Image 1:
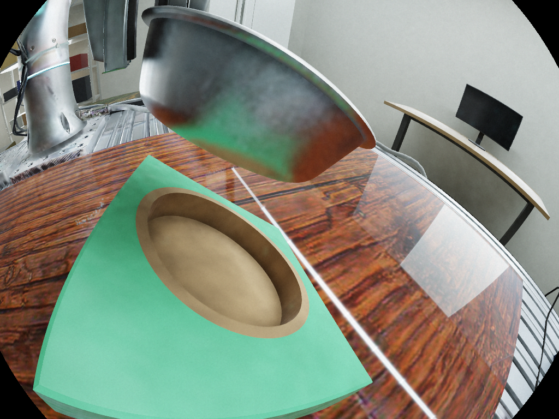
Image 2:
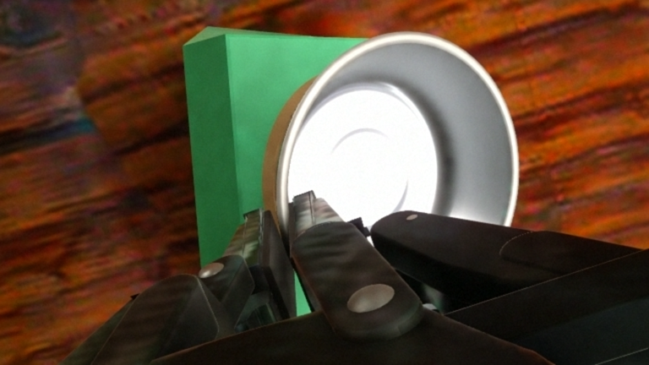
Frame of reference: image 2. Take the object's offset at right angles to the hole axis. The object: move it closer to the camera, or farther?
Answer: Farther
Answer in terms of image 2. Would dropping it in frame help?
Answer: Yes
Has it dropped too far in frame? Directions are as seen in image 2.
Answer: No
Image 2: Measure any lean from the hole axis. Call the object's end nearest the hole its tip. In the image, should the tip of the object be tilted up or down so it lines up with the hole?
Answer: down
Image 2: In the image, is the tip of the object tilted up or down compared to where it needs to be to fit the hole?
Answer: up
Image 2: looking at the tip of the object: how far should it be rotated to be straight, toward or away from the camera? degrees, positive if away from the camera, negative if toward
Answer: -8°
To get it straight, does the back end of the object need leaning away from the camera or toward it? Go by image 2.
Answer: Away from the camera
